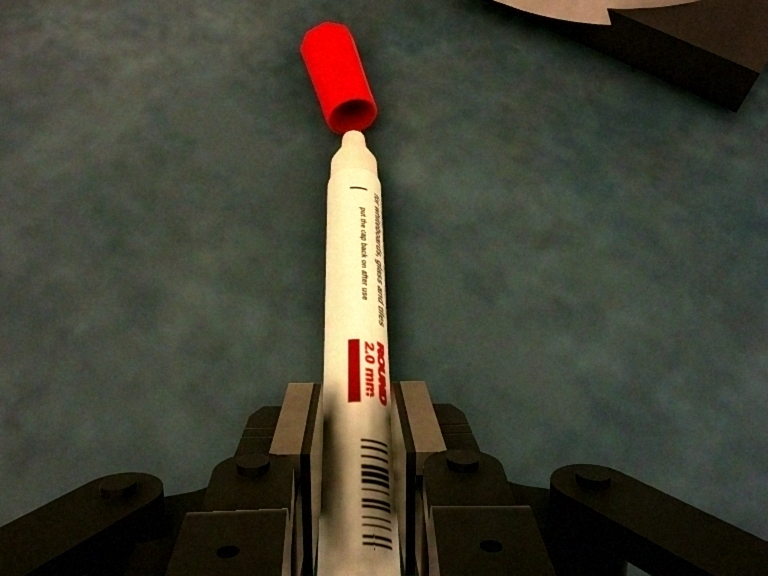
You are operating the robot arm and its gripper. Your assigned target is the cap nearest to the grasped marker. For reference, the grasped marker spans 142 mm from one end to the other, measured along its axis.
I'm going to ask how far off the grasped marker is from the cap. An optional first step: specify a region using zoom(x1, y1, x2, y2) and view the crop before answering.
zoom(300, 80, 440, 220)
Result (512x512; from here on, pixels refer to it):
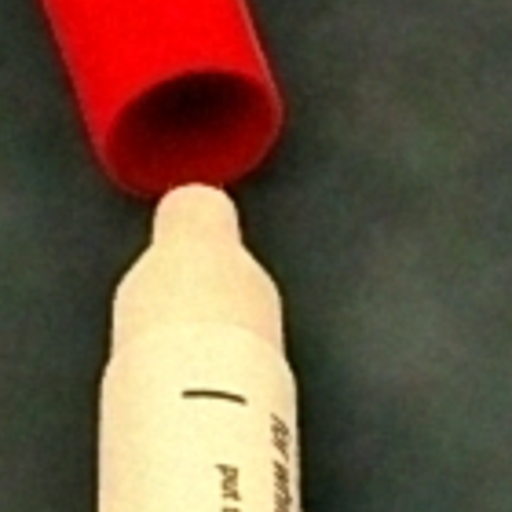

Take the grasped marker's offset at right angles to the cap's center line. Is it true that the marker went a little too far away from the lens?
Yes

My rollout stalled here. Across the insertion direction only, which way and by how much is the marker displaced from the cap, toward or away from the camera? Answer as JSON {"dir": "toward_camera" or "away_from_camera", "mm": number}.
{"dir": "away_from_camera", "mm": 2.3}

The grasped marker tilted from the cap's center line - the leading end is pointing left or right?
Right

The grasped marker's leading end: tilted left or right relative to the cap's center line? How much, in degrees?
Right, 12°

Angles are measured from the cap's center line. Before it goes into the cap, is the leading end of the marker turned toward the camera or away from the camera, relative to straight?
away
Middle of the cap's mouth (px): (191,134)
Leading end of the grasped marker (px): (195,168)
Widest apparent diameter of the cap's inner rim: 166 px
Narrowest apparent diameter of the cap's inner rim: 113 px
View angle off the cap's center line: 48°
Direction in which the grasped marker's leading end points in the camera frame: [-0.03, -0.78, 0.63]
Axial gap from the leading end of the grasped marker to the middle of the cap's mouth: 1.5 mm
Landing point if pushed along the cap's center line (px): (190,154)
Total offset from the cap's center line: 2.3 mm
